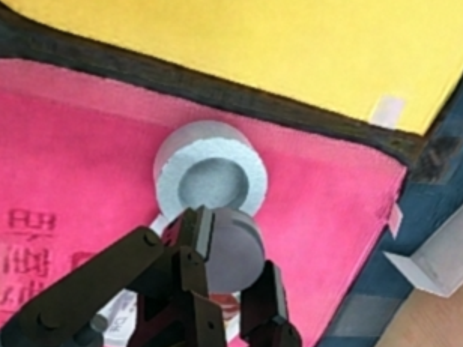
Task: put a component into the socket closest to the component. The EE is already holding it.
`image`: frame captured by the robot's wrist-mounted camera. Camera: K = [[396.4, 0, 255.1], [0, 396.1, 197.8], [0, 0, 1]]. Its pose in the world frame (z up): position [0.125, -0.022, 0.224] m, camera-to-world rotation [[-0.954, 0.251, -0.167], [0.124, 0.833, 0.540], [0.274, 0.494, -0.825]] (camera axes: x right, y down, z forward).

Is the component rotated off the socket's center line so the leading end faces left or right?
Right
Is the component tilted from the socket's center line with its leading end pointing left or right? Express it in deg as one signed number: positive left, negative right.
-8
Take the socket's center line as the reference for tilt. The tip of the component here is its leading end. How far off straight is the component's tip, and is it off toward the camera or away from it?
9°, away from the camera
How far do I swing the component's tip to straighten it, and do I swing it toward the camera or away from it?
9°, toward the camera
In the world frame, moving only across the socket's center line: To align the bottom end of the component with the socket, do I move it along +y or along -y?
-y
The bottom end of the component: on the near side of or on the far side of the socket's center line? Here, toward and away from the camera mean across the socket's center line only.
Far side
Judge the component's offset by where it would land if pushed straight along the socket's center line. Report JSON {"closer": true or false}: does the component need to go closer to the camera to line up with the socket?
{"closer": true}
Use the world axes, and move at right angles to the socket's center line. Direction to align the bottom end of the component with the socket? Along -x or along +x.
-x
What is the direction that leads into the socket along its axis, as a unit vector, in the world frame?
[0.00, 0.00, -1.00]
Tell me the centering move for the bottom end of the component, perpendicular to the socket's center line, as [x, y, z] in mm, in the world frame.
[-3.3, -12.6, 0.0]
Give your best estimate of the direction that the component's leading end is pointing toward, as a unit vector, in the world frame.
[-0.15, 0.13, -0.98]
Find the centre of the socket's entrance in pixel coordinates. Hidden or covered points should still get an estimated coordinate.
[214, 190]
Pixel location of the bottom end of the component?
[223, 240]
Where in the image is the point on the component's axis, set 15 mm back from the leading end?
[224, 256]
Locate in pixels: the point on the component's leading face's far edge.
[234, 271]
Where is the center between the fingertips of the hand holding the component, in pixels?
[228, 254]
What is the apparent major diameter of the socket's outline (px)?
72 px
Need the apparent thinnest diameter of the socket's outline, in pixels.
62 px
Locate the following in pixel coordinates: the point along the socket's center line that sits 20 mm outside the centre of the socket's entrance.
[221, 208]
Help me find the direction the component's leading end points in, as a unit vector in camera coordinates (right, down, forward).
[-0.11, -0.41, 0.91]
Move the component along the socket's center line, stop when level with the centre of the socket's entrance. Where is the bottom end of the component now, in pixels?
[212, 210]
